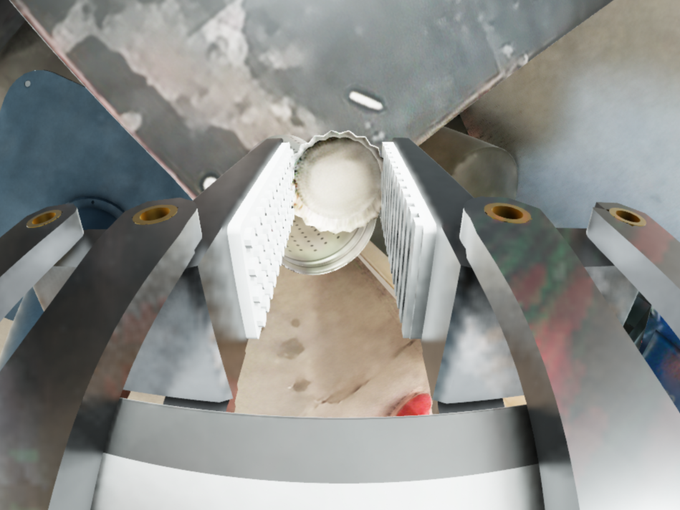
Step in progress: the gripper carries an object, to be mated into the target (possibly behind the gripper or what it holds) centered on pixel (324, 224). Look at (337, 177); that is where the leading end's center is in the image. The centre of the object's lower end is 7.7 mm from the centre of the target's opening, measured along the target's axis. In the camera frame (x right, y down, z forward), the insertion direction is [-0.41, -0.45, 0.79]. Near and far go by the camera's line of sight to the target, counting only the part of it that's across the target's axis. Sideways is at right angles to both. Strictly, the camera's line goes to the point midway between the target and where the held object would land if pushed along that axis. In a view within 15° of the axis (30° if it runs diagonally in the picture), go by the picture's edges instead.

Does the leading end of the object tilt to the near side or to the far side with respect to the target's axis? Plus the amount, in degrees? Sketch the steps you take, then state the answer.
Leading end at (337, 177)
10 mm back along its center line: (337, 190)
If it were straight, that would be at (352, 189)
The difference has a component of 9.0 px to the near side
At about 3.3 px/mm, that's 9.0 / 3.3 = 2.7 mm
Its rear end leans asin(2.7 / 10) = 16° that way, so its leading end points to the far side
Final answer: Far side, 16°
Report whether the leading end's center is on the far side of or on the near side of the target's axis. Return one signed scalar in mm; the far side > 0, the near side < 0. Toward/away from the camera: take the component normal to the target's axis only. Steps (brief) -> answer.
Leading end at (337, 177), target at (324, 224)
Gap along the axis ≈ 7.7 mm
Pushed straight in, it lands at (327, 169)
Its miss has a component of 35.9 px to the near side
Scale that way ≈ 2.81 px/mm
Offset = 35.9 / 2.81 = 12.8 mm
Final answer: -12.8
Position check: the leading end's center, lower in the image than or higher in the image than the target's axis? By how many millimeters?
Higher, 12.6 mm
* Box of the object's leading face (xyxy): [292, 133, 382, 218]
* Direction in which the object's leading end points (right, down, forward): [0.00, -0.49, 0.87]
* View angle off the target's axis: 34°
